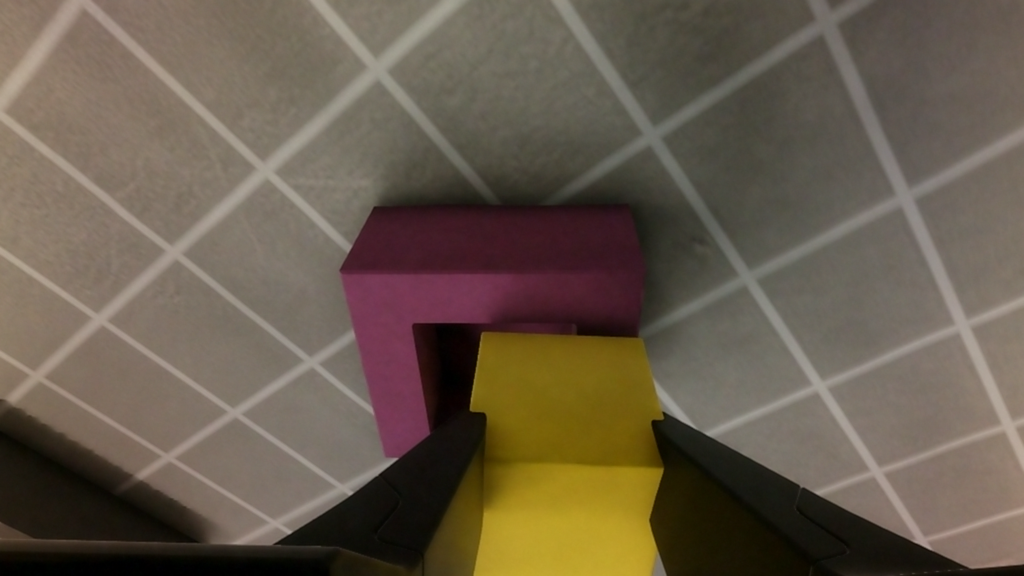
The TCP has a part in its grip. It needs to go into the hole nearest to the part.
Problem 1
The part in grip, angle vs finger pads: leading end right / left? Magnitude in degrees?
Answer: right, 2°
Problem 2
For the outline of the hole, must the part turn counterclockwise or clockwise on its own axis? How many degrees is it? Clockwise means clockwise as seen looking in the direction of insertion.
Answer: counterclockwise, 3°
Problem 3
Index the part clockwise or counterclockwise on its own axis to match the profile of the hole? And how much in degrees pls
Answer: counterclockwise, 3°
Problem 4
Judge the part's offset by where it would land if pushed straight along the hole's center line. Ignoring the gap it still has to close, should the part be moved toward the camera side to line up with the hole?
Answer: No
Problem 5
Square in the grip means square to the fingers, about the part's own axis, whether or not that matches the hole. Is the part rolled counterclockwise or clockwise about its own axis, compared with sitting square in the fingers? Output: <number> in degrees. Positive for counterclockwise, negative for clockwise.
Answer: 1
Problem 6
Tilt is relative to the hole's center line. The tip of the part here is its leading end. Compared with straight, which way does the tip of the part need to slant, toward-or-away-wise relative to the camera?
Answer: Toward the camera
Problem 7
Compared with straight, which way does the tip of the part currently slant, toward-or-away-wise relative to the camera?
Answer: Away from the camera
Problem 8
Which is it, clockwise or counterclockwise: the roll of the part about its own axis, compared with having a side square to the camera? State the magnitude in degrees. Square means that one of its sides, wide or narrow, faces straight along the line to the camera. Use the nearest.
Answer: clockwise, 5°
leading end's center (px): (558, 396)
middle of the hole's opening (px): (498, 385)
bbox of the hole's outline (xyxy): [411, 322, 579, 439]
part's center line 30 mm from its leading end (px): (563, 508)
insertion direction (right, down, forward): [0.05, -0.57, 0.82]
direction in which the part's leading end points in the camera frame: [0.04, -0.51, 0.86]
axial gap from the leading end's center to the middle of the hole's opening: 4 mm
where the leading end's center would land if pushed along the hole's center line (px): (558, 384)
